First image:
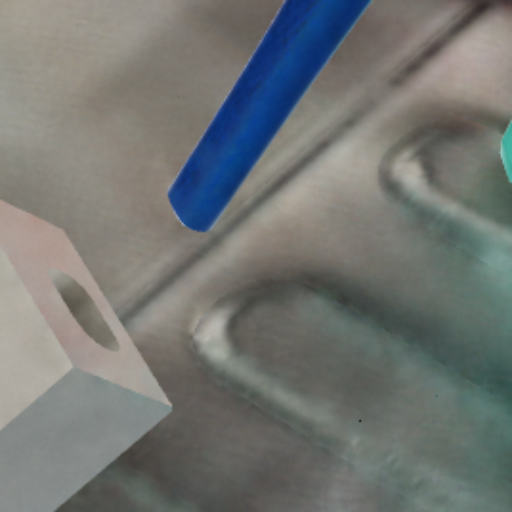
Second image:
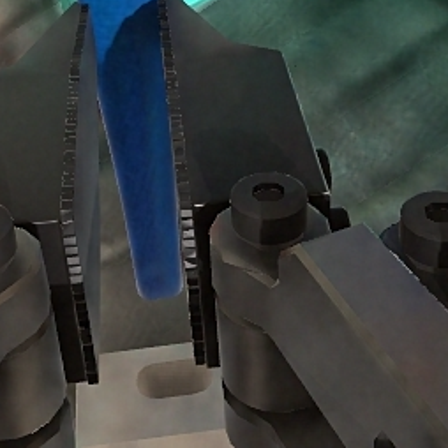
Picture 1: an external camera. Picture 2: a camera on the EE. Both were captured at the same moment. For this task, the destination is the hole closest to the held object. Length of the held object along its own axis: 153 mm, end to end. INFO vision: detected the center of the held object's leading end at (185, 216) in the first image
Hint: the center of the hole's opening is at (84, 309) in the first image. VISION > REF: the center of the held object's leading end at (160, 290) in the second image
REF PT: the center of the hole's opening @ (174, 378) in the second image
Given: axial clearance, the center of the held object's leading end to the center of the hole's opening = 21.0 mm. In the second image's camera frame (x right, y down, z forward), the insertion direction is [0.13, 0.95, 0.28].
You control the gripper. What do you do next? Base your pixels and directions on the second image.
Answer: Swing the held object's back end 27.3 degrees further from the camera, pivoting on its leading end. Then slide it straight in.
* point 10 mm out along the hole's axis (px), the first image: (133, 266)
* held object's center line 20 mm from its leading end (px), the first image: (247, 120)
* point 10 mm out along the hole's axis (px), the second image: (168, 335)
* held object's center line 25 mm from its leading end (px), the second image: (150, 216)
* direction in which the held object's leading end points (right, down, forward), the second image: [0.10, 0.71, 0.69]
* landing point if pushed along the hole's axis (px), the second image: (173, 380)
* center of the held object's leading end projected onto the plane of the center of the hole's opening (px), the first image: (80, 307)
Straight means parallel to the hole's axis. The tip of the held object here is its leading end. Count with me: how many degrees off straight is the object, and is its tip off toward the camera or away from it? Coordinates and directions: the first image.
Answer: 24.2 degrees, away from the camera.
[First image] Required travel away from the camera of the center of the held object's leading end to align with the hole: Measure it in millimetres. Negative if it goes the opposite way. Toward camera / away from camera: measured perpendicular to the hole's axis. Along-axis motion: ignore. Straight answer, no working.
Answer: 0.4
